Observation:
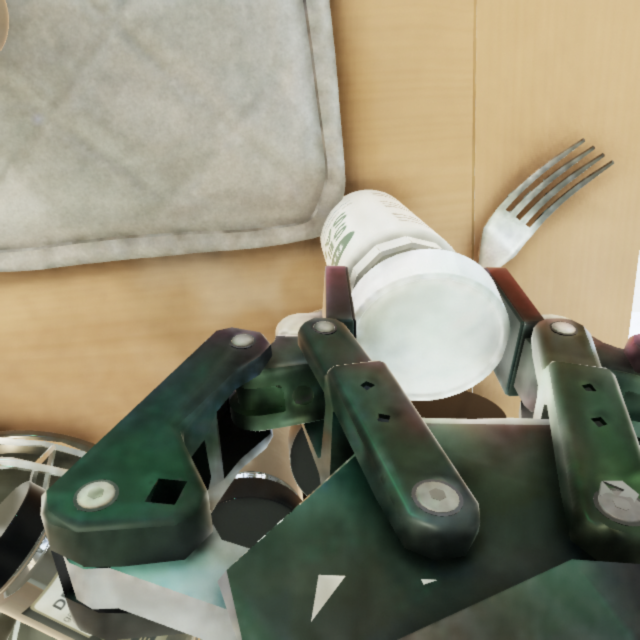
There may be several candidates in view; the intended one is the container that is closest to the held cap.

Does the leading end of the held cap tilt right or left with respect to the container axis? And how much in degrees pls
5° right

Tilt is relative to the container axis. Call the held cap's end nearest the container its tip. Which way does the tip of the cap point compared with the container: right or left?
Right

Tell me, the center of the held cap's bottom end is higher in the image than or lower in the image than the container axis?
Higher

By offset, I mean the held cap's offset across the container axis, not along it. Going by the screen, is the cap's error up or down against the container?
The error is up on the screen.

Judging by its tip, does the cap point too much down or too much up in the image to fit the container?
up

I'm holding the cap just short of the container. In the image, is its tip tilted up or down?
Up

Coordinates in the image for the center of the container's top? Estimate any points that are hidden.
(410, 302)

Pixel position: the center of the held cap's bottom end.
(421, 315)

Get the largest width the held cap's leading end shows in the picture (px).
155

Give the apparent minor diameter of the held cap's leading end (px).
123

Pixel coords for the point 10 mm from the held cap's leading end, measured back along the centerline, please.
(427, 337)

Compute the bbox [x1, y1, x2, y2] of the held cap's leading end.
[345, 248, 499, 373]

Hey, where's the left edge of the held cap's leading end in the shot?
(345, 314)

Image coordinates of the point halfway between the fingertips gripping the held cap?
(410, 293)

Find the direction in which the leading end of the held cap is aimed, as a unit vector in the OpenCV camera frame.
[0.01, -0.58, 0.81]

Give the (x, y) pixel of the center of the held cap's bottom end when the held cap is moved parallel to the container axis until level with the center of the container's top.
(410, 299)

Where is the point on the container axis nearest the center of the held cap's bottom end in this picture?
(421, 318)

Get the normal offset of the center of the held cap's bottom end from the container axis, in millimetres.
0.8
